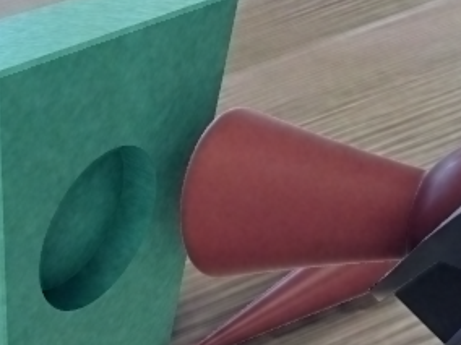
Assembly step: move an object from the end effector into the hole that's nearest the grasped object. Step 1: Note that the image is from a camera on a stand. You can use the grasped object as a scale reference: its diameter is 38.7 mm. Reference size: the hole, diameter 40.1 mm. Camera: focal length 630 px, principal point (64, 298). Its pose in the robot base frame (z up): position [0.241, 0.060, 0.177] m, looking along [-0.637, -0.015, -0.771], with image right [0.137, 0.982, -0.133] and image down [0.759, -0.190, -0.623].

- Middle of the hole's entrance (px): (102, 232)

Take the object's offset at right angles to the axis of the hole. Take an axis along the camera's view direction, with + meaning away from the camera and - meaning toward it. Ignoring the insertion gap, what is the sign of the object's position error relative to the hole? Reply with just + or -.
+

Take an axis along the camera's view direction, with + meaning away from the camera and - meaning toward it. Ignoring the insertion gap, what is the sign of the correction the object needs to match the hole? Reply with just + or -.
-

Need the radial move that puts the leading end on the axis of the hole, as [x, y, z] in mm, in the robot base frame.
[16.8, -20.2, 1.2]
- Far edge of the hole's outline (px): (140, 245)
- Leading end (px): (223, 193)
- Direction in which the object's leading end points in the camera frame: [-0.73, -0.23, 0.65]
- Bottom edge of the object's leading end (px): (199, 273)

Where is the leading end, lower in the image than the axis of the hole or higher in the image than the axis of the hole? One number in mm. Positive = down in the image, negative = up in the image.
-19.5

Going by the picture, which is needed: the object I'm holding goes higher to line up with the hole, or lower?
lower
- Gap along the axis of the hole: 14.3 mm
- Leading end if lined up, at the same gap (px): (153, 259)
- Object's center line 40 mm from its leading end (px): (410, 220)
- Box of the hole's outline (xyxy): [39, 145, 156, 310]

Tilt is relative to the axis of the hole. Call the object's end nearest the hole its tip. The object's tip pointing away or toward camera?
away

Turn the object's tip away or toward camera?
toward
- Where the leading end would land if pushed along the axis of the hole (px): (172, 171)
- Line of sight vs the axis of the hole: 60.0°

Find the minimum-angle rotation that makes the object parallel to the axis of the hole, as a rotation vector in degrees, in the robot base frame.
[-10, 11, -5]

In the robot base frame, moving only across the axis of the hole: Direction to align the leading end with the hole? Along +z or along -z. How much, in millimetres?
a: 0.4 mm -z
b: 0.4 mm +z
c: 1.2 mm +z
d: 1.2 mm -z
c
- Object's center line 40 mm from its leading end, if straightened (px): (395, 269)
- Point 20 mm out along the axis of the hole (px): (175, 271)

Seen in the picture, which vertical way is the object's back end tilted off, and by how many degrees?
Up, 13.1°
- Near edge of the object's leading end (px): (181, 172)
